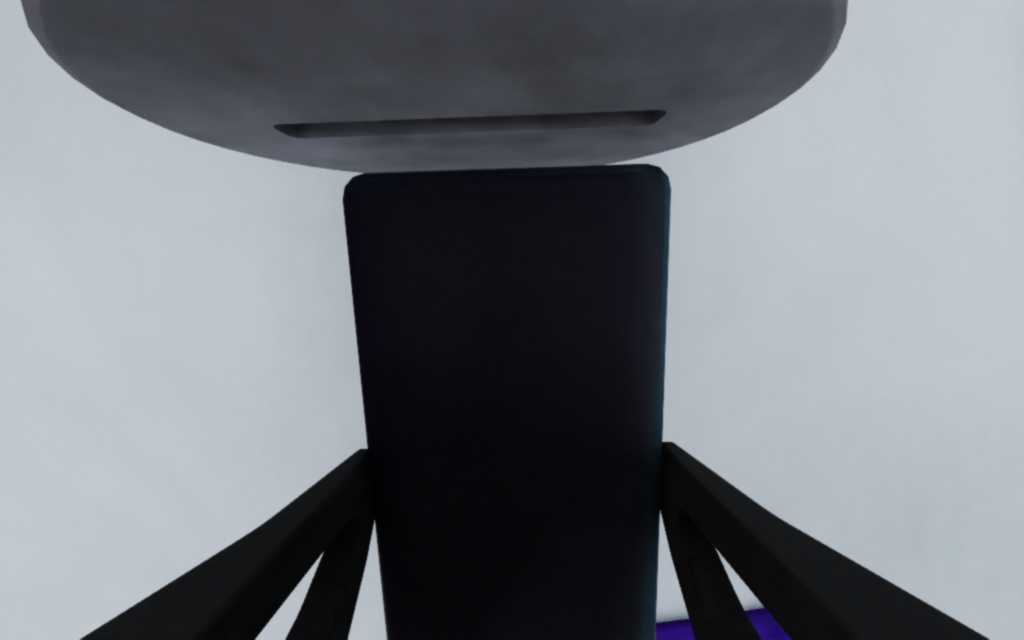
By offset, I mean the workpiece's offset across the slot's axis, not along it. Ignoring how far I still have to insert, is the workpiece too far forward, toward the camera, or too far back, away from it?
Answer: It's too far back.

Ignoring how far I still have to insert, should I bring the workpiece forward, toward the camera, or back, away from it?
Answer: I should bring it forward.

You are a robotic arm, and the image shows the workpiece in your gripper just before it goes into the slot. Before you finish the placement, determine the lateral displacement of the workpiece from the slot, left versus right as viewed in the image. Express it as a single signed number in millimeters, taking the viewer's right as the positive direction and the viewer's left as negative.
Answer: +6.9 mm
